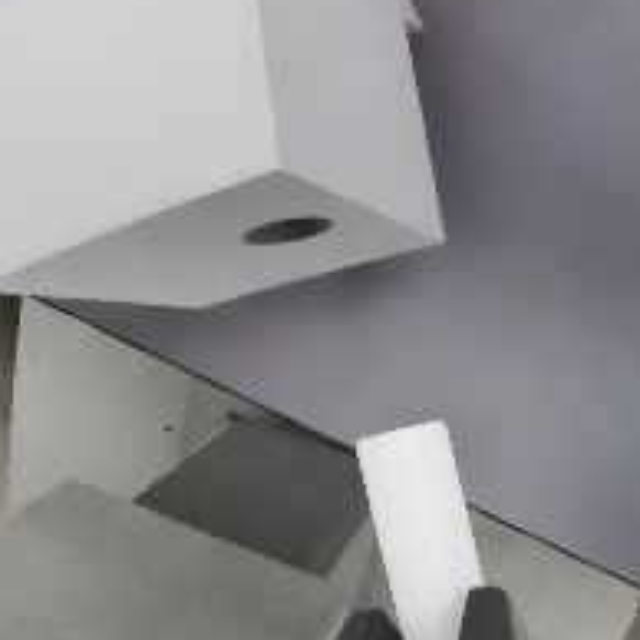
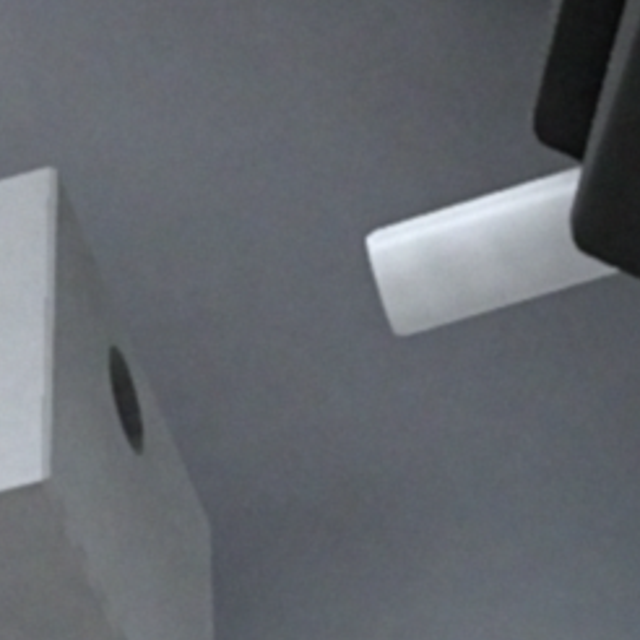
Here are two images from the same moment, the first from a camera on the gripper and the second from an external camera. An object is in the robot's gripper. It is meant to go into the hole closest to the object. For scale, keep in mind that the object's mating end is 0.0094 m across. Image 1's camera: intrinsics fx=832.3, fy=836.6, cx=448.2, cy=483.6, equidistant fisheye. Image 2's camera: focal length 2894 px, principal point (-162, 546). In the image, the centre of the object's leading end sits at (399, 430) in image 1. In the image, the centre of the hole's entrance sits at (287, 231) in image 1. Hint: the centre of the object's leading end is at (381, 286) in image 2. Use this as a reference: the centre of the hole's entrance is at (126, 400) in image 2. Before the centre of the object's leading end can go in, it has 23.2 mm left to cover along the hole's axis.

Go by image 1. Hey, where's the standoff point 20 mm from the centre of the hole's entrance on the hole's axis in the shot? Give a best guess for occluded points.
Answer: (318, 414)

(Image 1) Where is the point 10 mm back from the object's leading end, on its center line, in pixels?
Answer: (422, 525)

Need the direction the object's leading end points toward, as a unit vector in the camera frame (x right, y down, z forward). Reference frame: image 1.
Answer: [-0.23, -0.97, -0.06]

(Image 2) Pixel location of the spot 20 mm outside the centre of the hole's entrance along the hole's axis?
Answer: (347, 344)

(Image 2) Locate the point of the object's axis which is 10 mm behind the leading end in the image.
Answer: (493, 251)

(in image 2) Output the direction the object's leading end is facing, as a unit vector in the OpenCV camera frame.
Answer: [-0.92, 0.27, 0.27]

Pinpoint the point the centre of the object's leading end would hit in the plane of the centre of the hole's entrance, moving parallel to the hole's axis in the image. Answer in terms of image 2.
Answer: (130, 350)

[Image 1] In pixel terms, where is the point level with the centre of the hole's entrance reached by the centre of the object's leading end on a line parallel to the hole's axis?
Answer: (361, 213)

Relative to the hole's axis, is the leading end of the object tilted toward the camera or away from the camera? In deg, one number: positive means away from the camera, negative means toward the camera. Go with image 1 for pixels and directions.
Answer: 1.9

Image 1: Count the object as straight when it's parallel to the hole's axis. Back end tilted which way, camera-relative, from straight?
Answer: Toward the camera.

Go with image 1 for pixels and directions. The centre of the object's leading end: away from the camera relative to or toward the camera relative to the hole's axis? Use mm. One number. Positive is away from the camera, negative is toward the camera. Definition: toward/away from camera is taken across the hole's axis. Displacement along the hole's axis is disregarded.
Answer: -2.1

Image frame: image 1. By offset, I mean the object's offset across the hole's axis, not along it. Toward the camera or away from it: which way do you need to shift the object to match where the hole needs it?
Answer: Away

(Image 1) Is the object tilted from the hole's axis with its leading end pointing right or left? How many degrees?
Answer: left, 3.2°

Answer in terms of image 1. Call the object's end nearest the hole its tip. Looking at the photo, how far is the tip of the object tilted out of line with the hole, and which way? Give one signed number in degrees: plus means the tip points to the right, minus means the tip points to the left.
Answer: -3.2°

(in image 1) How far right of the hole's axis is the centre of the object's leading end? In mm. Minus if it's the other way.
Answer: 8.0
